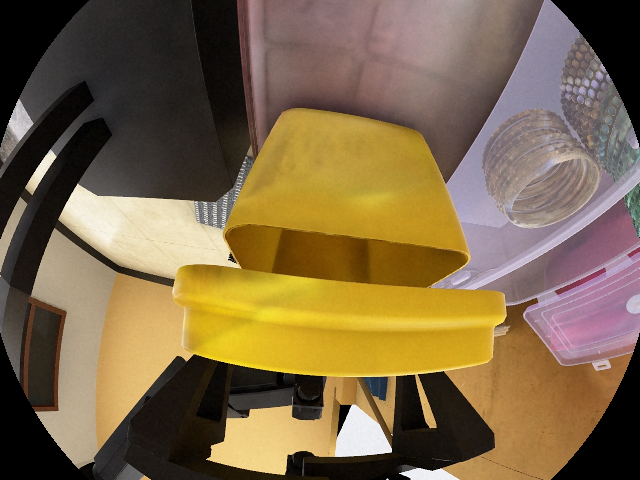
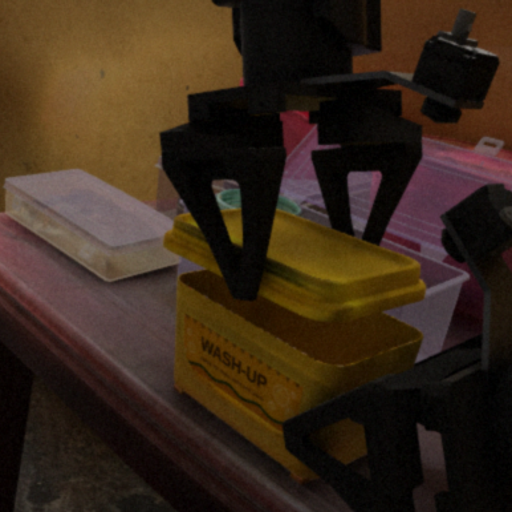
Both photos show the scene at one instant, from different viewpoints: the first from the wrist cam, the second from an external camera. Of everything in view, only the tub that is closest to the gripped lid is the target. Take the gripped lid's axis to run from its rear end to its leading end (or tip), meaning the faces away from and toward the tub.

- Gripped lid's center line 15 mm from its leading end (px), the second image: (292, 243)
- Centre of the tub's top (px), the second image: (296, 304)
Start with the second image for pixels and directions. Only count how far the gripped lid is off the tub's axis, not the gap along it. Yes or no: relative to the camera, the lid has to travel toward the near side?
Yes
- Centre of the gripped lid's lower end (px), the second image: (288, 269)
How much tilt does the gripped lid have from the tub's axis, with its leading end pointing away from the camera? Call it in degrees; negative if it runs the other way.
-1
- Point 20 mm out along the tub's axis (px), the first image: (327, 333)
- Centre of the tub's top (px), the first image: (330, 294)
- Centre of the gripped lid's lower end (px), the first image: (325, 328)
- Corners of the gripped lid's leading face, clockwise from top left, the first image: (152, 247), (524, 288), (370, 342), (250, 331)
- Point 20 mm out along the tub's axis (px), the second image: (302, 271)
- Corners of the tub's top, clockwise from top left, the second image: (166, 275), (270, 257), (434, 336), (333, 372)
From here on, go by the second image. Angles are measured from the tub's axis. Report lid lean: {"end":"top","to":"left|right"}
{"end":"top","to":"left"}
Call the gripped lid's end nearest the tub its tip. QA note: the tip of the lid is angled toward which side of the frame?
Right
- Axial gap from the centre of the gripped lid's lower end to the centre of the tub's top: 18 mm
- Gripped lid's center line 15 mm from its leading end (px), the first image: (323, 360)
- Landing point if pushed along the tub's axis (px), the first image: (328, 289)
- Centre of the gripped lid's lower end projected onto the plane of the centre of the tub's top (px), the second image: (283, 300)
